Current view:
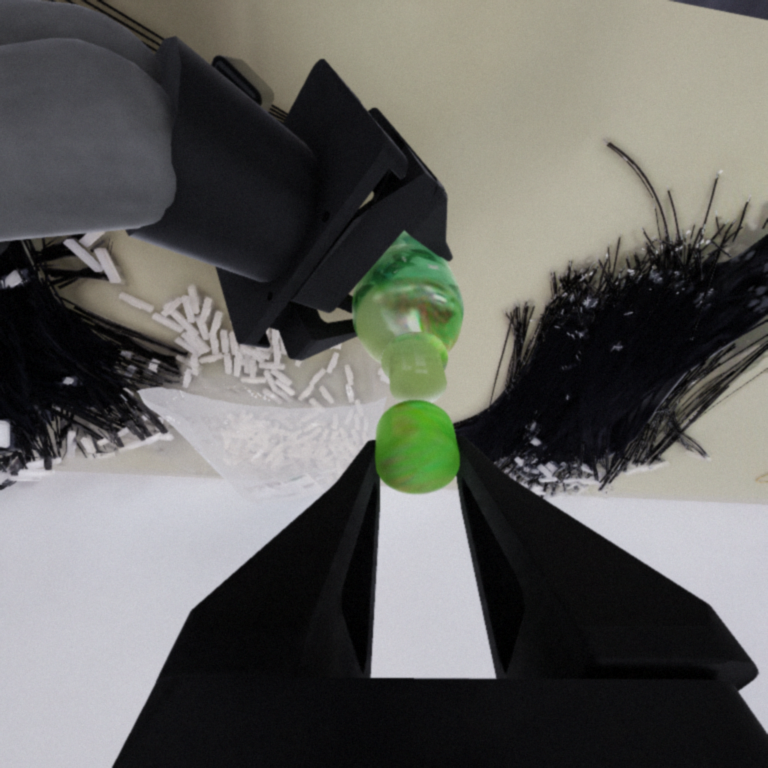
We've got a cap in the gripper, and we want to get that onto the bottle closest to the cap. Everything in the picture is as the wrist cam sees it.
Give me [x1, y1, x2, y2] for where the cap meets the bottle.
[310, 300, 500, 490]
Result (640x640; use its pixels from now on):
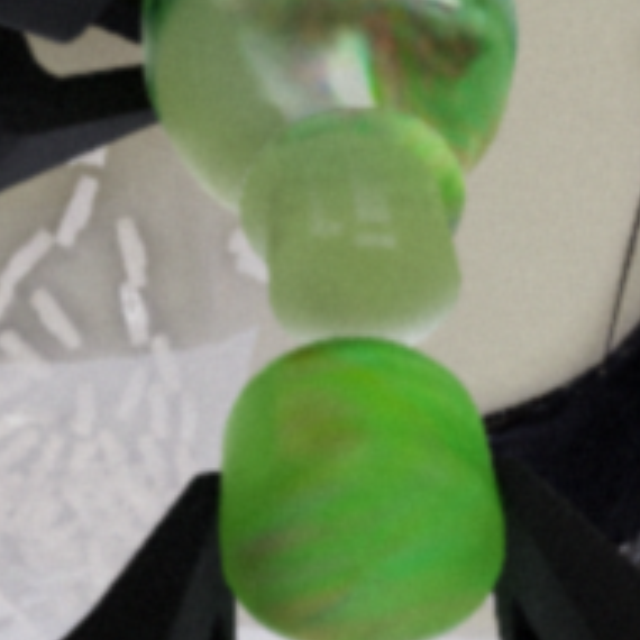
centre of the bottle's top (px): (364,291)
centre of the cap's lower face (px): (351,442)
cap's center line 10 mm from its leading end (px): (356,500)
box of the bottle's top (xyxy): [268, 215, 461, 358]
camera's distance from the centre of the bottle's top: 13.3 cm
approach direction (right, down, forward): [-0.01, -0.67, 0.75]
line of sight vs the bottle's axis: 43 deg
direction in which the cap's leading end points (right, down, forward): [0.03, -0.50, 0.87]
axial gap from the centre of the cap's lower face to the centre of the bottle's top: 1.89 cm
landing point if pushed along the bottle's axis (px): (339,328)
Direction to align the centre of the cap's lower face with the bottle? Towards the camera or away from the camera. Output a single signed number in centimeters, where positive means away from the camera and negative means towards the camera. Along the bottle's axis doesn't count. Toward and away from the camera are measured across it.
-0.60
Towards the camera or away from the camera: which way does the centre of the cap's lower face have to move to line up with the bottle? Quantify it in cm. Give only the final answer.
0.60 cm towards
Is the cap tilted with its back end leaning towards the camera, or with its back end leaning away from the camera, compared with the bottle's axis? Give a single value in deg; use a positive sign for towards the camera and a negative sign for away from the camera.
+12
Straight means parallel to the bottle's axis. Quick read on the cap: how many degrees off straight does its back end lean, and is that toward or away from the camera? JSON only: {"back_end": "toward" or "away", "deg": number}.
{"back_end": "toward", "deg": 12}
